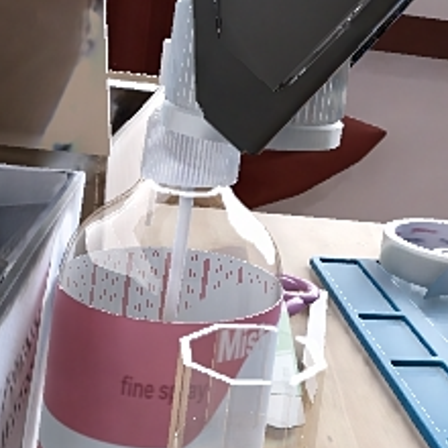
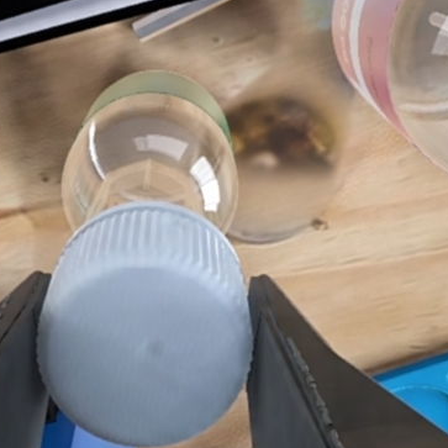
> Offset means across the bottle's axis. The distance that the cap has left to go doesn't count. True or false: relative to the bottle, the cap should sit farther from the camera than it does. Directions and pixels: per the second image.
True
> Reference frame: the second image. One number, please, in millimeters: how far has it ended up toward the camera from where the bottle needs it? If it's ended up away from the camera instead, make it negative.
+6 mm
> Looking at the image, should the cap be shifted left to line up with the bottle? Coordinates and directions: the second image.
Yes
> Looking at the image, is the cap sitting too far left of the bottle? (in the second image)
No
